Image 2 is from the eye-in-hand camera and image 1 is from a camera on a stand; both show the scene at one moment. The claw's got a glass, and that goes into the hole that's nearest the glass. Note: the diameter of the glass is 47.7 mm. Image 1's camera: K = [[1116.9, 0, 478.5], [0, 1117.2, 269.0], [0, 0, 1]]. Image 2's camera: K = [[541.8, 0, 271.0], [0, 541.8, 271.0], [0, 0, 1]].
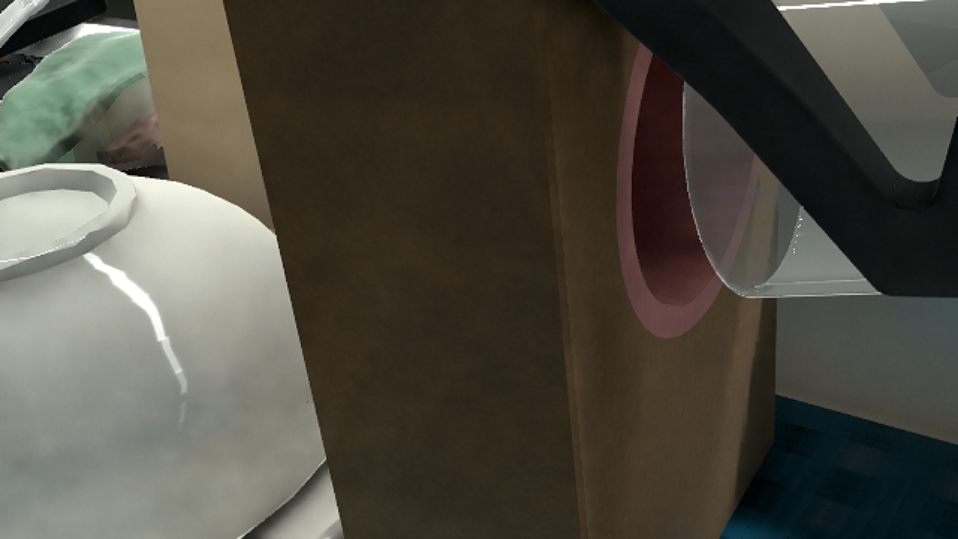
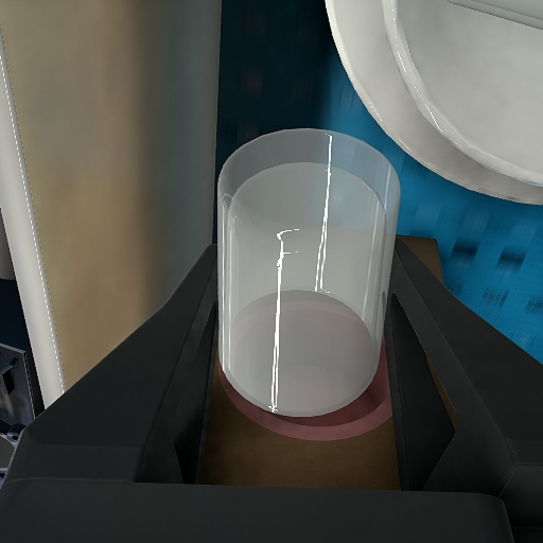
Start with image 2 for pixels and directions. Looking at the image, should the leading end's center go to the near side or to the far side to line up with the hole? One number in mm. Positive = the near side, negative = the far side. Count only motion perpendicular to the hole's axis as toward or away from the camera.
0.2

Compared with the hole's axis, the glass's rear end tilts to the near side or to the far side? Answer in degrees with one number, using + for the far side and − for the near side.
-10

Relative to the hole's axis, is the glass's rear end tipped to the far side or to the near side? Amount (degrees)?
near side, 10°
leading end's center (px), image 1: (751, 131)
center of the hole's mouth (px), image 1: (703, 140)
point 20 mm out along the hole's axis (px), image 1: (844, 156)
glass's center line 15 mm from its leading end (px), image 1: (856, 126)
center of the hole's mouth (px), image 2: (313, 360)
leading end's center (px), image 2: (298, 346)
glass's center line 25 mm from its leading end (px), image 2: (302, 290)
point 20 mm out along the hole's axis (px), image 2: (318, 310)
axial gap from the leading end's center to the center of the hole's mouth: 5.4 mm
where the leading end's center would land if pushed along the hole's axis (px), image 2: (297, 358)
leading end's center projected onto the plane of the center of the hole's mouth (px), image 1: (715, 127)

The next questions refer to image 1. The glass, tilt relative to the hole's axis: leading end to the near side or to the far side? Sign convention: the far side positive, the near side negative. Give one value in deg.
4

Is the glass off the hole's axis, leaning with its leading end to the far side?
yes

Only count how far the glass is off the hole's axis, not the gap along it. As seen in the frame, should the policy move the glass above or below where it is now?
Below

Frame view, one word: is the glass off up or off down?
up
